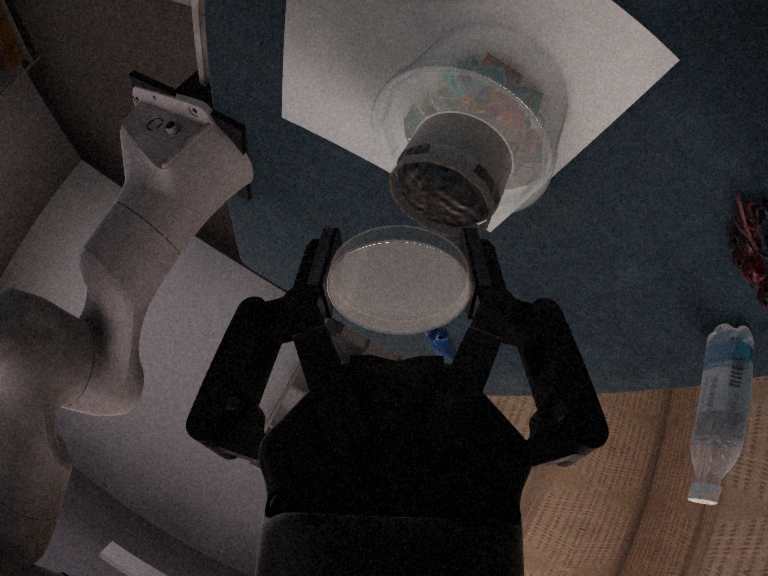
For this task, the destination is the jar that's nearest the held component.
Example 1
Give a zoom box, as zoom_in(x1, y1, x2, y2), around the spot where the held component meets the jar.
zoom_in(250, 40, 550, 340)
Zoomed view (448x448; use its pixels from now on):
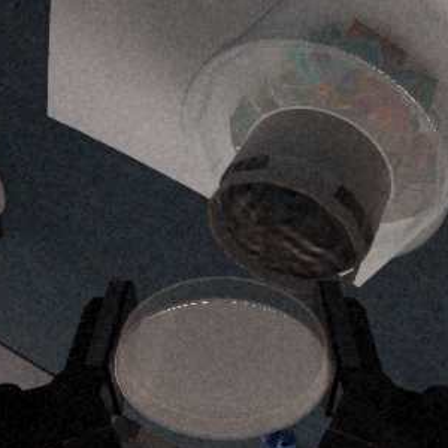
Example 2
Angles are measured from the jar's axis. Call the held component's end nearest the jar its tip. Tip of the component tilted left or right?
Left
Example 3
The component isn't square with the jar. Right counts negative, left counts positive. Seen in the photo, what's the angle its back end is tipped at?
-19°
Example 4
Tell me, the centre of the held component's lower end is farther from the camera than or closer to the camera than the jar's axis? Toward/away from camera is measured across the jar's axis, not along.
farther
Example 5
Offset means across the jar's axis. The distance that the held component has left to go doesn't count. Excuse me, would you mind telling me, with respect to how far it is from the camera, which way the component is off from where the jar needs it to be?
Too far from the camera
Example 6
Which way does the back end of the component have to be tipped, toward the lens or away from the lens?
Away from the lens
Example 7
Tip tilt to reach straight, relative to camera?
22° toward the camera.
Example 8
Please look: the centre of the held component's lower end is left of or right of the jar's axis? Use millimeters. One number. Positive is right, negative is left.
0.7
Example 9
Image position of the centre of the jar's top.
(281, 241)
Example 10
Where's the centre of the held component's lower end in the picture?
(223, 358)
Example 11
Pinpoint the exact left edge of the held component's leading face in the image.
(120, 332)
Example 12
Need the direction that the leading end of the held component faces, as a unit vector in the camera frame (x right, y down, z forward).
[0.05, -0.75, 0.66]
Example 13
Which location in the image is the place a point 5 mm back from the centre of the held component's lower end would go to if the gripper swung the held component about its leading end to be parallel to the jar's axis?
(215, 373)
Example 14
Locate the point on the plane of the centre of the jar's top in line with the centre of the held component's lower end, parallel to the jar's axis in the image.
(281, 246)
